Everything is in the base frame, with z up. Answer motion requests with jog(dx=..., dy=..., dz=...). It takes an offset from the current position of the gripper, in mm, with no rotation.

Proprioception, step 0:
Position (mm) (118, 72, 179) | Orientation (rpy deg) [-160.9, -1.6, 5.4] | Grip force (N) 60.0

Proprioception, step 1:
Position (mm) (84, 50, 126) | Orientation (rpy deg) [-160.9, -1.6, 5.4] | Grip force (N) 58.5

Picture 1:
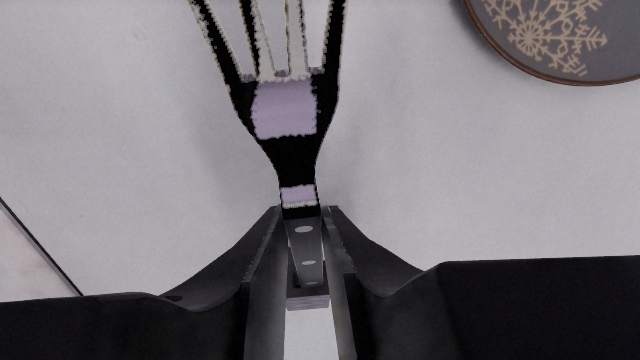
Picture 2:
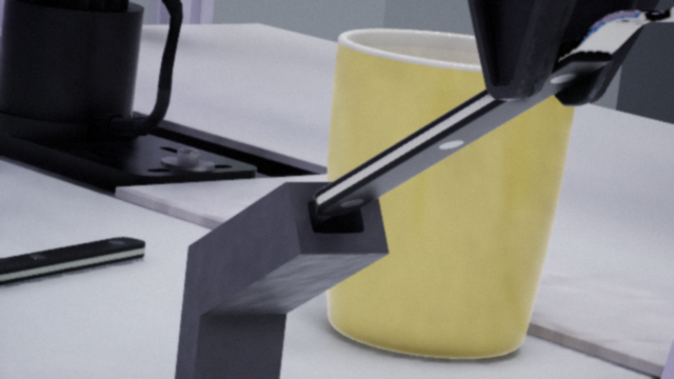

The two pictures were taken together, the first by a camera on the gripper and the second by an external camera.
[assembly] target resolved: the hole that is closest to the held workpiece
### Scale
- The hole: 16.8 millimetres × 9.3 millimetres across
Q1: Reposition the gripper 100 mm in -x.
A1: jog(dx=-100, dy=0, dz=0)
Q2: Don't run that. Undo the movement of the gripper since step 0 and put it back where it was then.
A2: jog(dx=34, dy=22, dz=53)
